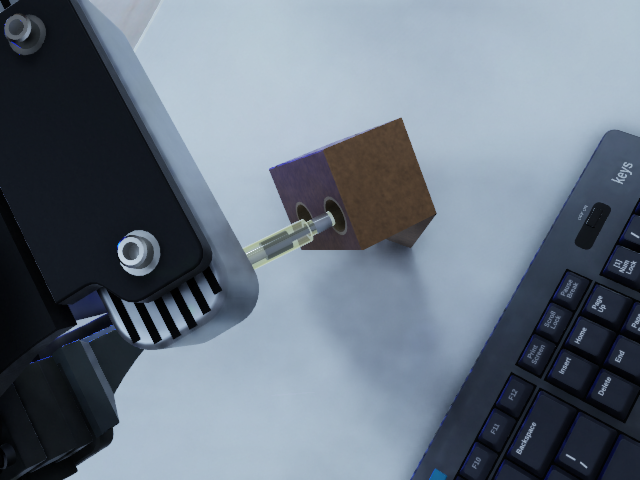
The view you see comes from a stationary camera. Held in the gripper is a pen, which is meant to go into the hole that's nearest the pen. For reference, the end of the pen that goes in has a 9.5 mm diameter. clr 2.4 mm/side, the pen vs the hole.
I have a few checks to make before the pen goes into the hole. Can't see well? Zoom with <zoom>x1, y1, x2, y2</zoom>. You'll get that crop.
<zoom>260, 150, 380, 270</zoom>
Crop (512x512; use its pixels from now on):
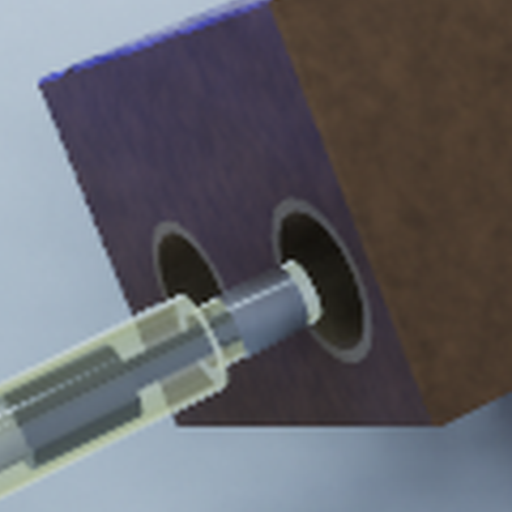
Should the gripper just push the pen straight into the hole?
No. Tilt the pen's rear end 6° to the near side, pivoting on its leading end. Then slide it straight in.
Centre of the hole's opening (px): (320, 281)
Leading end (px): (304, 290)
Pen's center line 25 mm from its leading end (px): (73, 404)
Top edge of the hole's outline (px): (289, 212)
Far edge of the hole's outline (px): (292, 293)
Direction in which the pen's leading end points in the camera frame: [0.86, -0.43, 0.28]
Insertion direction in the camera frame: [0.83, -0.40, 0.38]
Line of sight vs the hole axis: 65°
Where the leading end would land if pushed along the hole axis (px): (322, 281)
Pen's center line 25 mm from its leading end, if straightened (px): (77, 394)
